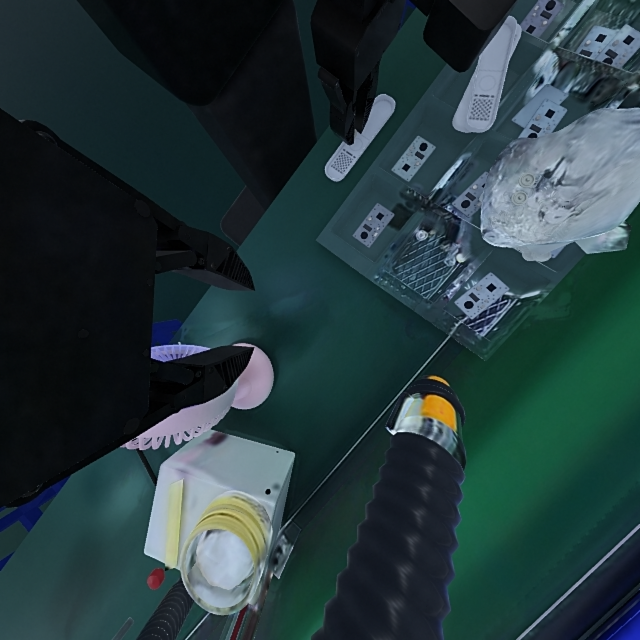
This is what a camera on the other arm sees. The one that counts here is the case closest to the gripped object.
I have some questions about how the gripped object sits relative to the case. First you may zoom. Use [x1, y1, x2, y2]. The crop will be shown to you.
[260, 70, 410, 220]
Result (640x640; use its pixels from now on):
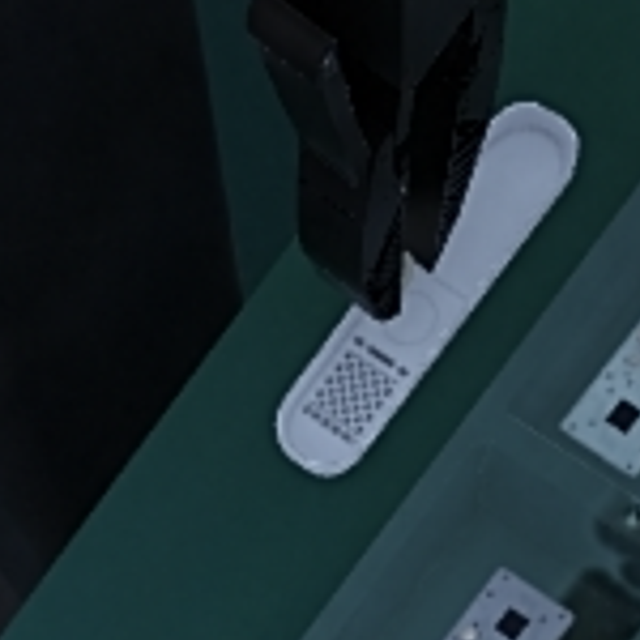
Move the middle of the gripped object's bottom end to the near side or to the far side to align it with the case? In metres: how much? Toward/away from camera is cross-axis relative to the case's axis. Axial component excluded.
Near side, 0.0061 m
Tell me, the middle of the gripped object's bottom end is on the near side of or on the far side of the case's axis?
Far side
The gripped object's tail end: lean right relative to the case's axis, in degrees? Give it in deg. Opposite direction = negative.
-1
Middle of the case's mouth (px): (424, 288)
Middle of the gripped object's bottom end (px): (389, 272)
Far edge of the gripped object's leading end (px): (390, 247)
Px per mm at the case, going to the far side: 2.7
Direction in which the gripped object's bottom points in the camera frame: [0.14, -0.02, 0.99]
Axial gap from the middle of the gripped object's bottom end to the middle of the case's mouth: 0.0006 m
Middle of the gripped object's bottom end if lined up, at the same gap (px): (424, 286)
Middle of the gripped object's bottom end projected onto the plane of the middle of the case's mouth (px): (389, 274)
